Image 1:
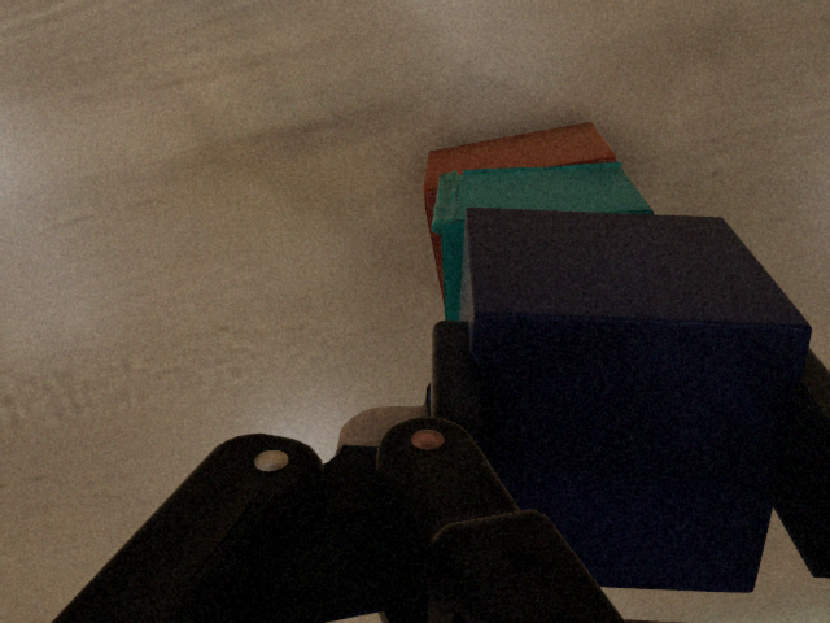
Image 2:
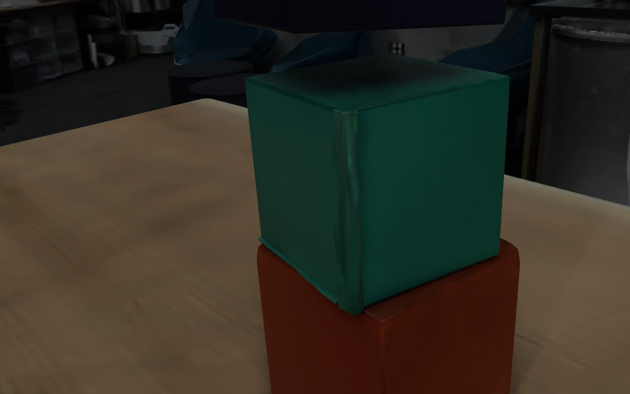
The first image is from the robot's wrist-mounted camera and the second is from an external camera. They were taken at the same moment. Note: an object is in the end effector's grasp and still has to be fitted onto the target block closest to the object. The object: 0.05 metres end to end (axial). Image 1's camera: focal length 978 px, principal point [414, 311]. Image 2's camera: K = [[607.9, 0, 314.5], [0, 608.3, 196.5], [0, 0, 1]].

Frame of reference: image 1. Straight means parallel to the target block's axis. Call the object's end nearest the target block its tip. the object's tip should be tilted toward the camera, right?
no
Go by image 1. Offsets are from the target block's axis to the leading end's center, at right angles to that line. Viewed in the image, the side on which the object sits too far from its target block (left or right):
Right
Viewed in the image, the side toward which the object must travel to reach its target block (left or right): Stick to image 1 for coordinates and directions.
Left
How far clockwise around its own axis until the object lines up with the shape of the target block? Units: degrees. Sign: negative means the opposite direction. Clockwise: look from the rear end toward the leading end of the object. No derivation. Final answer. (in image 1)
-6
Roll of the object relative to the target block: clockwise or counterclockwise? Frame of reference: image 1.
clockwise
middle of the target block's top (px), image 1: [544, 315]
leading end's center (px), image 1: [581, 327]
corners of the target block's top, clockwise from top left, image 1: [431, 220], [655, 208], [651, 405], [443, 413]
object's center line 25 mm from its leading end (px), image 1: [599, 387]
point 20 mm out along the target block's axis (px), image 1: [552, 351]
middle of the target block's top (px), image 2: [371, 76]
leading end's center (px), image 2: [348, 21]
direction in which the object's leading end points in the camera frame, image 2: [0.00, 0.94, 0.34]
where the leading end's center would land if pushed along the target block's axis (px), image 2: [350, 73]
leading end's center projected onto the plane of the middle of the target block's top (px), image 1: [574, 306]
